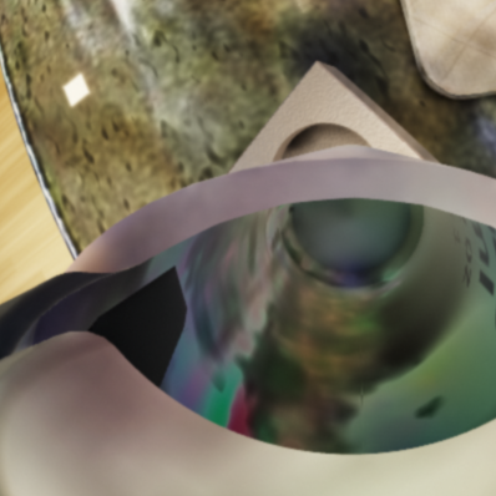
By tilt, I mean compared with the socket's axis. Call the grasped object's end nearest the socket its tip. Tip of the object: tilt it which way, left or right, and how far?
13° to the right
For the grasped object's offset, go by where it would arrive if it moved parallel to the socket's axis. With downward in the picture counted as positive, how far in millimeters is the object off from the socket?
+7.1 mm
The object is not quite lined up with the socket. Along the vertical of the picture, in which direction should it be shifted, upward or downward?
Upward
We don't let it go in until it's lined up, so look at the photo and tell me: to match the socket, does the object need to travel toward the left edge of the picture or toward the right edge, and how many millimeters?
Toward the left edge, 20.1 mm
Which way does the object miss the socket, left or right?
right
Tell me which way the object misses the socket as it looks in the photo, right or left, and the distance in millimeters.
Right, 20.1 millimeters
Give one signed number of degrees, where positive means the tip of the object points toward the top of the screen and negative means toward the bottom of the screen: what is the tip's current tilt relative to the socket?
-5
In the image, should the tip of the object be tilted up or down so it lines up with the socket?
up
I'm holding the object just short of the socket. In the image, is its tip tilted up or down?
Down
